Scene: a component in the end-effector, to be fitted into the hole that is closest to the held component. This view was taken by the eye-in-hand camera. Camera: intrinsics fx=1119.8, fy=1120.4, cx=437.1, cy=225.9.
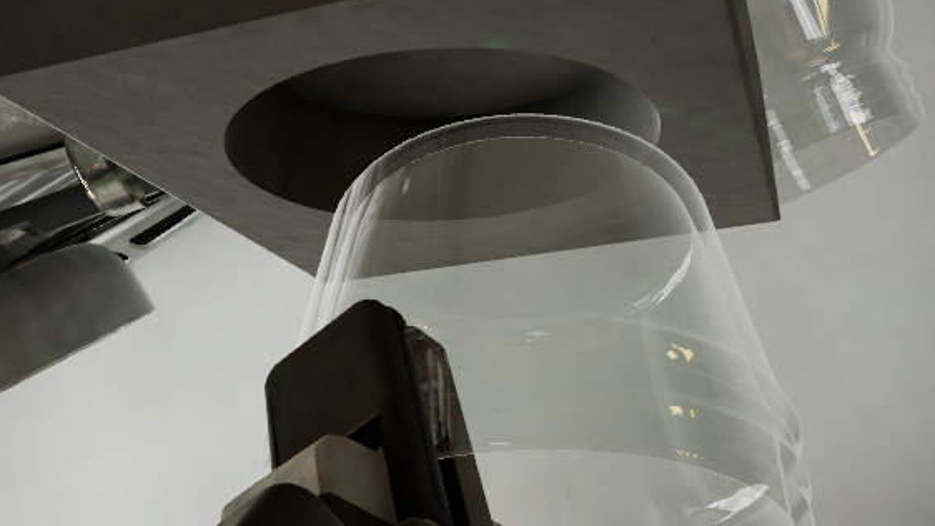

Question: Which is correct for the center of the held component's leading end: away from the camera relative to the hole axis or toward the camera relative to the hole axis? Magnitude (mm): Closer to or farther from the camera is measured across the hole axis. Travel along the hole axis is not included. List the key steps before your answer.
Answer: Leading end at [516, 231], hole at [442, 149]
Gap along the axis ≈ 14.7 mm
Pushed straight in, it lands at [512, 157]
Its miss has a component of 11.5 px away from the camera
Scale that way ≈ 2.06 px/mm
Offset = 11.5 / 2.06 = 5.6 mm
=> Away, 5.6 mm

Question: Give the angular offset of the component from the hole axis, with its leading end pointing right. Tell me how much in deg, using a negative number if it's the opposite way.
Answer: 1

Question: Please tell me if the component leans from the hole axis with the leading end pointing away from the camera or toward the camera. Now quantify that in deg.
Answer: Away, 19 degrees

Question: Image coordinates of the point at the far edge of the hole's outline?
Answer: [451, 220]

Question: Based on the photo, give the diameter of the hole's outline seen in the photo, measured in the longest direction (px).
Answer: 437 px

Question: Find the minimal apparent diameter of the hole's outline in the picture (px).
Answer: 172 px

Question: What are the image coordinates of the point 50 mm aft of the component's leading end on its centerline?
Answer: [529, 484]

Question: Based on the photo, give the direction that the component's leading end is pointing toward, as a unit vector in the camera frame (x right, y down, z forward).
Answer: [0.00, -0.79, 0.61]

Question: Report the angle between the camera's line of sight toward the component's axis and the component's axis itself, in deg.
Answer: 53 degrees

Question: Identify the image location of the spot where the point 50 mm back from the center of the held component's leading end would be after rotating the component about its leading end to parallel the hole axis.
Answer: [534, 510]

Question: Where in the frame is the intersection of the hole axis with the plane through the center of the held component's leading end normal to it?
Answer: [445, 225]

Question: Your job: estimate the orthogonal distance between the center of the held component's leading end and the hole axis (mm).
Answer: 14.0 mm
